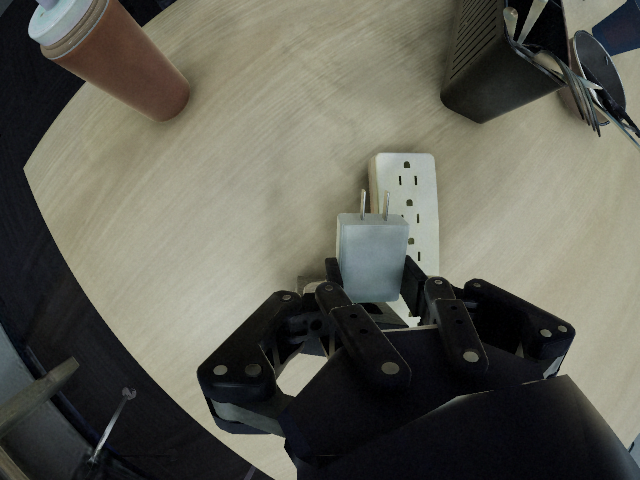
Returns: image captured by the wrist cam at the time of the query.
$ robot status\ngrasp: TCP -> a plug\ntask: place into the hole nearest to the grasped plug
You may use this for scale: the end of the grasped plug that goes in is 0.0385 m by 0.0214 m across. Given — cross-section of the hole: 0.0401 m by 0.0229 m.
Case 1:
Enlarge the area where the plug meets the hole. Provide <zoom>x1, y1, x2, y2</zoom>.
<zoom>240, 160, 460, 380</zoom>
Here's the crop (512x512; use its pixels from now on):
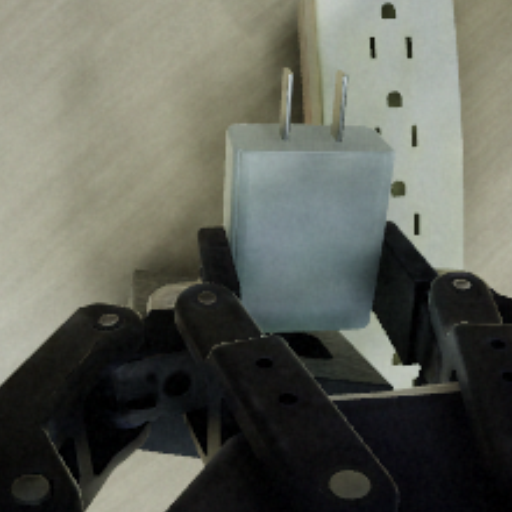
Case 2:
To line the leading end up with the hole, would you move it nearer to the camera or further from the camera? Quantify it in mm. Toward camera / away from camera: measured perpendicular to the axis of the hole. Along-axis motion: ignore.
Hard to tell from this view: probably between 6.0 mm nearer and 4.0 mm further. I'd look again from closer, or from another side.
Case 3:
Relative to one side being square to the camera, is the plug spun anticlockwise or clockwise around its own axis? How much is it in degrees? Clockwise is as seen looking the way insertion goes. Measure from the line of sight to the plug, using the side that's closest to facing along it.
15° anticlockwise
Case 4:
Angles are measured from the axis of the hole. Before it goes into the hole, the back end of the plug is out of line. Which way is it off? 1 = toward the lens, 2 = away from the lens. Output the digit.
1
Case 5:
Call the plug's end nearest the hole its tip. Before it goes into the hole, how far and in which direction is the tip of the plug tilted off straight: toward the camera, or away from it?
20° away from the camera
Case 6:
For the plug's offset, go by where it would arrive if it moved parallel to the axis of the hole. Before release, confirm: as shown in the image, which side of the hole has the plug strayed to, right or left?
Right
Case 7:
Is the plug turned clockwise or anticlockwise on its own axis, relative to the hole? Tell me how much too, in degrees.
1° anticlockwise
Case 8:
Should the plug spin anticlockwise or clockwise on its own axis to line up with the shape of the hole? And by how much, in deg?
1° clockwise
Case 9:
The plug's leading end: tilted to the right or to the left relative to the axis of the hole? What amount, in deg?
5° right
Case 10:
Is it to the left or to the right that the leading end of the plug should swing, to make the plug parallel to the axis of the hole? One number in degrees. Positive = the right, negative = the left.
-5
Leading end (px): x=293, y=311
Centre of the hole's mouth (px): x=255, y=337
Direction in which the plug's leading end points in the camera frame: [-0.02, 0.92, 0.38]
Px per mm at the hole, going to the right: 3.8
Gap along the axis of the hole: 8.7 mm
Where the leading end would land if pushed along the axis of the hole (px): x=286, y=342
